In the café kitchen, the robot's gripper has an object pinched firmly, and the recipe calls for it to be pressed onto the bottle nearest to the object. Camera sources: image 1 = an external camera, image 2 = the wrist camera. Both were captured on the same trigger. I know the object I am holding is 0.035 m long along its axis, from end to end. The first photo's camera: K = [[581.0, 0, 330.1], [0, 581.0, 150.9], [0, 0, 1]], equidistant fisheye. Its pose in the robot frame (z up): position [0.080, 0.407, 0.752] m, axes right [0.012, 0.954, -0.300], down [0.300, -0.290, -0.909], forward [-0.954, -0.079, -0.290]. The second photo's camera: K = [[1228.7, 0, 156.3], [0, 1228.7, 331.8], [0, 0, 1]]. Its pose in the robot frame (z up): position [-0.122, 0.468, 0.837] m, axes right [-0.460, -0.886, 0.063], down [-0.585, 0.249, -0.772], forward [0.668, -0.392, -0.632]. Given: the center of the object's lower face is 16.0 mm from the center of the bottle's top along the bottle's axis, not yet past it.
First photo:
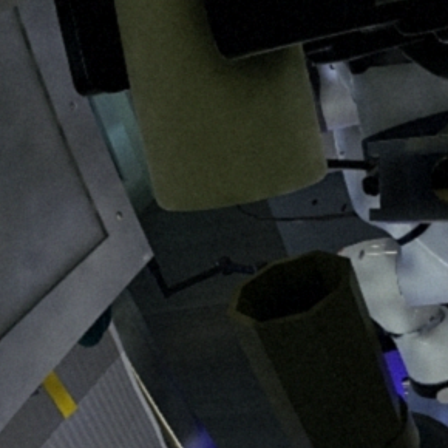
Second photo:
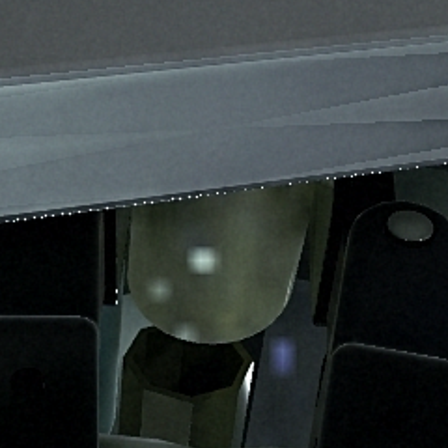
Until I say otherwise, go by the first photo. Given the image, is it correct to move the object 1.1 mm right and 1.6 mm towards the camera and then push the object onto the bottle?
No. Tilt the object's upper end 10 degrees left and 10 degrees towards the camera, pivoting on its lower end. Then make that move, and guide it straight on.

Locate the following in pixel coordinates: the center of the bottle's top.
[289, 285]

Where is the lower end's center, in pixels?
[243, 192]

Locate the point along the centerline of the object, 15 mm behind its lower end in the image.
[224, 89]

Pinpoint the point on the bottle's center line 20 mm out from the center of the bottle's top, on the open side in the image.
[242, 167]

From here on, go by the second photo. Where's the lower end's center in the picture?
[209, 281]

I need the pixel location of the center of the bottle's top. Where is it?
[188, 359]

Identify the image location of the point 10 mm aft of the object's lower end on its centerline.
[215, 237]

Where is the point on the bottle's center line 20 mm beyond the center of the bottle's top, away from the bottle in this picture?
[198, 257]

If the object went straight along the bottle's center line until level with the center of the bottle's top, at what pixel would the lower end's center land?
[200, 361]

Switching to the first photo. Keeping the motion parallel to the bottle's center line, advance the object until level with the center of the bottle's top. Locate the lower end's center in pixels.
[280, 283]
